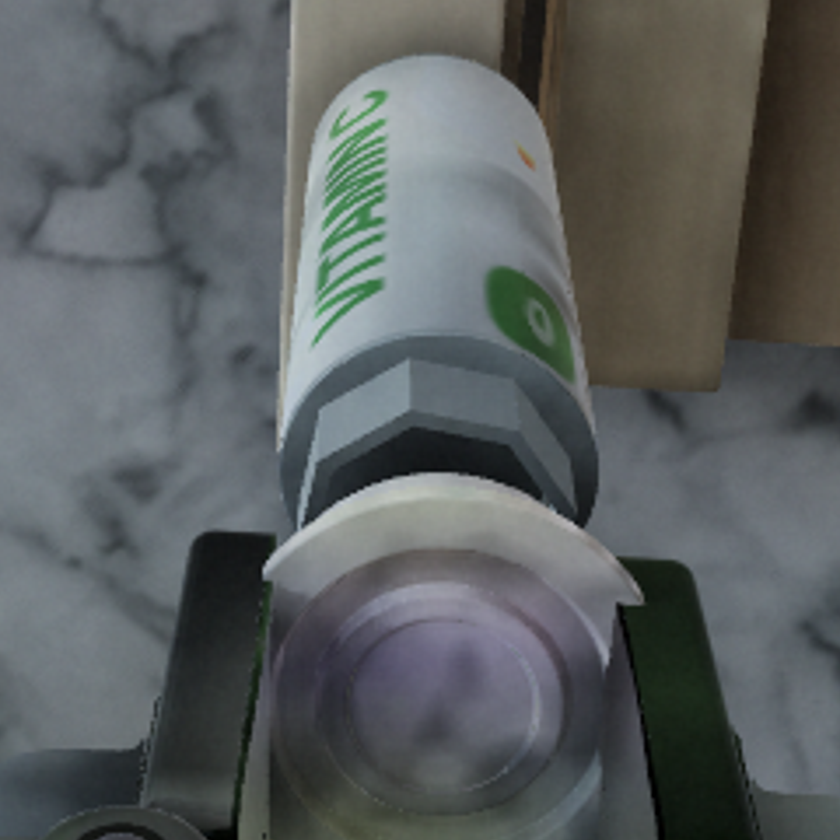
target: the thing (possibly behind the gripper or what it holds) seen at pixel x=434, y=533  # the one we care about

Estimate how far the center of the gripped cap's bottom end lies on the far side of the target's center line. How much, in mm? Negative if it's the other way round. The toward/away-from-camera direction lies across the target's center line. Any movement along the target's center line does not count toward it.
5.2
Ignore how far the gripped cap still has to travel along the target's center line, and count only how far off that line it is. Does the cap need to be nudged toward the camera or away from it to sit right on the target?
Toward it
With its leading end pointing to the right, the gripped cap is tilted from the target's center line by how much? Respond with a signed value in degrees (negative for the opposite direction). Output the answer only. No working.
-1
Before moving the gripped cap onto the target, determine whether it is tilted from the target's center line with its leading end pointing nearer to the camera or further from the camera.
further
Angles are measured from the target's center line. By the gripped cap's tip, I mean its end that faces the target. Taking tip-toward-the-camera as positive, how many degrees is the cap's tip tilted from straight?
-9 degrees
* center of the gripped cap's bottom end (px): (438, 634)
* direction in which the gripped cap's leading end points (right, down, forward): [0.05, -0.25, 0.97]
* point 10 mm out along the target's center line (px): (435, 600)
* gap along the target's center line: 7.2 mm
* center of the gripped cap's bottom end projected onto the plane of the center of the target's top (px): (437, 585)
